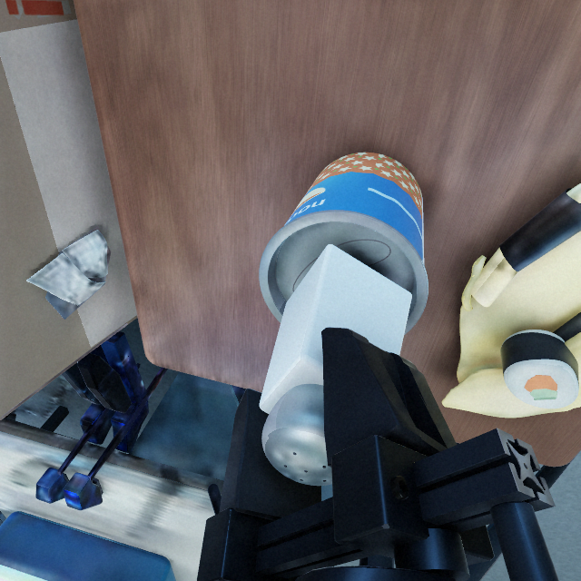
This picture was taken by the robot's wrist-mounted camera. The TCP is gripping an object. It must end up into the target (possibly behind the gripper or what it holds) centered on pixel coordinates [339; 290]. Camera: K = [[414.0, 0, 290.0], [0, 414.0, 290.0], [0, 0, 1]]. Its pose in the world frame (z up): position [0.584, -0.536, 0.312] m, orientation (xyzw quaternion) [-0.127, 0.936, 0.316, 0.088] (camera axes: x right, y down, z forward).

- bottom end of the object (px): (346, 298)
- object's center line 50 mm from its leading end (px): (322, 396)
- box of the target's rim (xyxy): [267, 223, 416, 345]
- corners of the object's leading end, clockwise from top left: (329, 240), (414, 293), (360, 347), (285, 302)
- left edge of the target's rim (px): (268, 272)
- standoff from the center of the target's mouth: 3.4 mm
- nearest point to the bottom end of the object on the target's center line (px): (337, 295)
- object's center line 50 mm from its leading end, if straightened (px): (322, 398)
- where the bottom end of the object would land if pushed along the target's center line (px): (347, 293)
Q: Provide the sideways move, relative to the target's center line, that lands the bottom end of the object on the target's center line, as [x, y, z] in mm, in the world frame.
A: [3.5, -0.3, 0.0]
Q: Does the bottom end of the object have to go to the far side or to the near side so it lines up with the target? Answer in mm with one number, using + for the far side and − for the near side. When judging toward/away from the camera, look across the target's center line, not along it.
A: -0.5
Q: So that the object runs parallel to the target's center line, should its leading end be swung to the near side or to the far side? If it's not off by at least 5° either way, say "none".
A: none
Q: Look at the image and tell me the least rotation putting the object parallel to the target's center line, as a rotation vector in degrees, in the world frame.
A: [-1, 0, 0]
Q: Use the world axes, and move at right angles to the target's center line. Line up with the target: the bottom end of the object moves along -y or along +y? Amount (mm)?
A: -y, 0.3 mm
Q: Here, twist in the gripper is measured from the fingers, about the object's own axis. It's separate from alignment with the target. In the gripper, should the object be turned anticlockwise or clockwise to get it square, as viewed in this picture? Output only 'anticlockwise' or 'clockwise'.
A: clockwise
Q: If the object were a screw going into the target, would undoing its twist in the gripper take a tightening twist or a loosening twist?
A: It would take a tightening twist of 10 degrees.
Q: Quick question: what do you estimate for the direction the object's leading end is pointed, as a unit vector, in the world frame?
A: [0.00, 0.02, -1.00]
